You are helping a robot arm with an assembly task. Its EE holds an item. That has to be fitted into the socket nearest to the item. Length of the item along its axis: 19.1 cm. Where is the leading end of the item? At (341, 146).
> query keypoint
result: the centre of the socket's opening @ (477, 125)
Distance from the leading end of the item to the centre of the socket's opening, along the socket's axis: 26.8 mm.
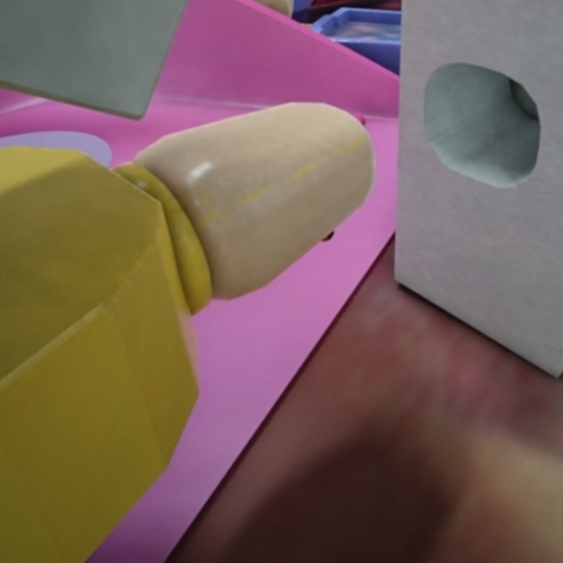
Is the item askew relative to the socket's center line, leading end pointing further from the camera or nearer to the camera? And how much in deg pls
nearer, 1°
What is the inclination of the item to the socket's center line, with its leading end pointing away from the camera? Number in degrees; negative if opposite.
-1
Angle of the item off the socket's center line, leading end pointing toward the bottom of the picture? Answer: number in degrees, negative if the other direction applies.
-1
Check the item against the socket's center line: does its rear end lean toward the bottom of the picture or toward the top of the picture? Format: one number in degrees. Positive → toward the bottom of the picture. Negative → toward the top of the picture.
1
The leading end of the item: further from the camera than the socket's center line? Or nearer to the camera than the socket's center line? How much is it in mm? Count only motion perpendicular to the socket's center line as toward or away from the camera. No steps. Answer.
further, 8.4 mm
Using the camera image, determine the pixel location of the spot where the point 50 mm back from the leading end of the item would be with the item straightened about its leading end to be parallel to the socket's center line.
(60, 281)
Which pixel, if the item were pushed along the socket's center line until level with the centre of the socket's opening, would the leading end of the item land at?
(432, 103)
